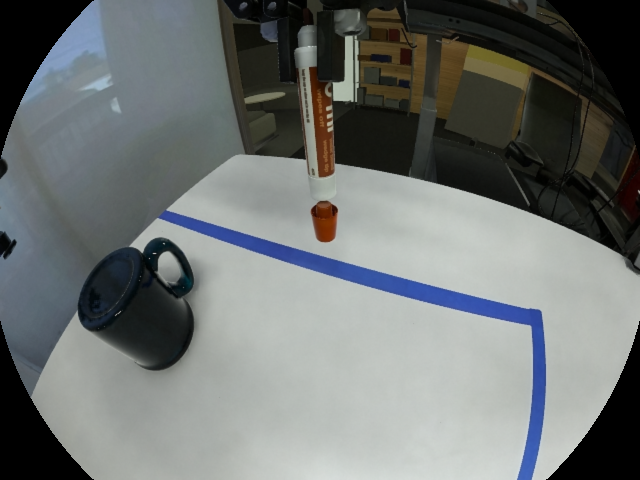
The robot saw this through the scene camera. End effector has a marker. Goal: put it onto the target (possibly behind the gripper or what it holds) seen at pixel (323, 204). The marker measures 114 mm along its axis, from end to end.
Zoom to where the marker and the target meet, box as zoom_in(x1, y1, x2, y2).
zoom_in(250, 140, 350, 240)
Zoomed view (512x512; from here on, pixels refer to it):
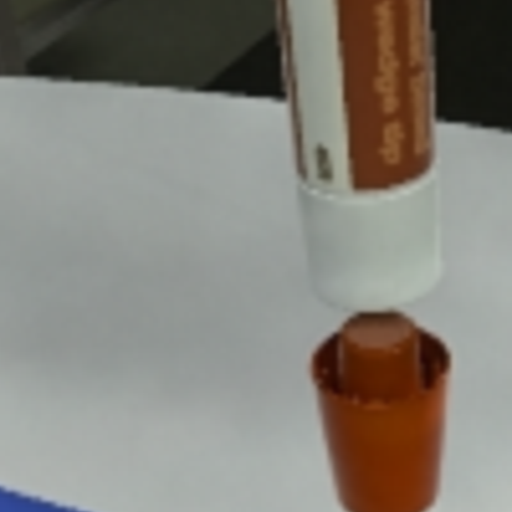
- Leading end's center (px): [373, 275]
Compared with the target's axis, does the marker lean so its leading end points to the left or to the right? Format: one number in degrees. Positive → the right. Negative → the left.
1
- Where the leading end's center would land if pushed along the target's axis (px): [374, 290]
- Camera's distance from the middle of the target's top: 14.7 cm
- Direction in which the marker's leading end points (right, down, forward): [0.07, 0.71, 0.70]
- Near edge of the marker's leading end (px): [375, 313]
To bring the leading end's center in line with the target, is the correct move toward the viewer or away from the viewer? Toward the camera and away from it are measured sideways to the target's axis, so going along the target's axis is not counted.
Toward
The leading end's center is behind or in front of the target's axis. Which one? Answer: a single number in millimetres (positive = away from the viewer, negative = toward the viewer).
8
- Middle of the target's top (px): [378, 328]
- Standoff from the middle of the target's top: 2 mm
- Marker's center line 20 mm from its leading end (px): [363, 138]
